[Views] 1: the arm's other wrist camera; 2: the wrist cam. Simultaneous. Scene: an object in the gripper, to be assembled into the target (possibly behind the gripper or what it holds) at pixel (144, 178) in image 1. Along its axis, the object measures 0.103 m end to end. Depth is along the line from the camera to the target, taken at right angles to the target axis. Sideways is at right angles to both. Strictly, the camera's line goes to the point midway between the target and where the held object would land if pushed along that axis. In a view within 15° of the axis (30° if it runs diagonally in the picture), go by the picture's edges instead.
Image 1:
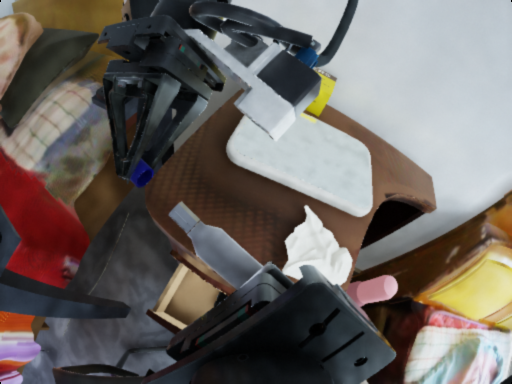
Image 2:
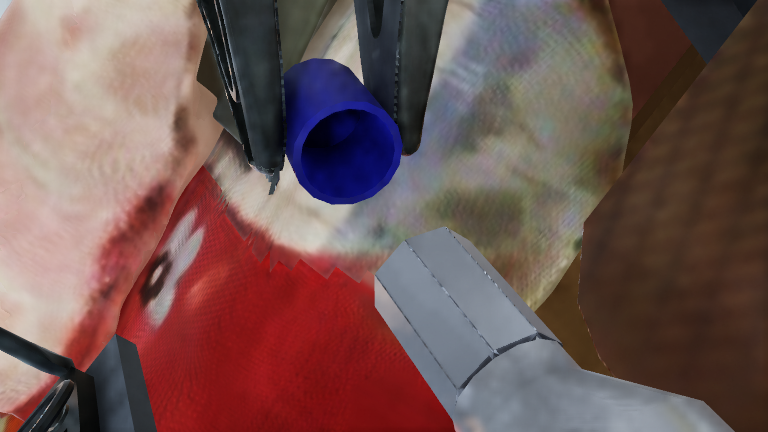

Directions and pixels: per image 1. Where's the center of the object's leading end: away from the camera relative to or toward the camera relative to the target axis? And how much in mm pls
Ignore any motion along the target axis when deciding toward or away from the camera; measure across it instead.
Away, 0.2 mm
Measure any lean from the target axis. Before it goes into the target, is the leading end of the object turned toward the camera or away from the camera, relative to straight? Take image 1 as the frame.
toward
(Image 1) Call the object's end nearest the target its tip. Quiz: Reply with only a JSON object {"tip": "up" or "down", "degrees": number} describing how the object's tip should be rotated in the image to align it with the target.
{"tip": "down", "degrees": 2}
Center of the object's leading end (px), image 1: [175, 208]
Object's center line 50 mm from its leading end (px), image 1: [226, 257]
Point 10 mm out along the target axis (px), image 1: [152, 186]
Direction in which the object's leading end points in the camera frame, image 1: [-0.71, -0.70, -0.10]
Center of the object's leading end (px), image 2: [422, 273]
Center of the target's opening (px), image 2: [348, 154]
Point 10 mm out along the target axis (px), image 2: [365, 182]
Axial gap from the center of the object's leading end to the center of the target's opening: 34.2 mm
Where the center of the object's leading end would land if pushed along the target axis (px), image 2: [348, 156]
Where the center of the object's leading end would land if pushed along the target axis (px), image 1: [144, 178]
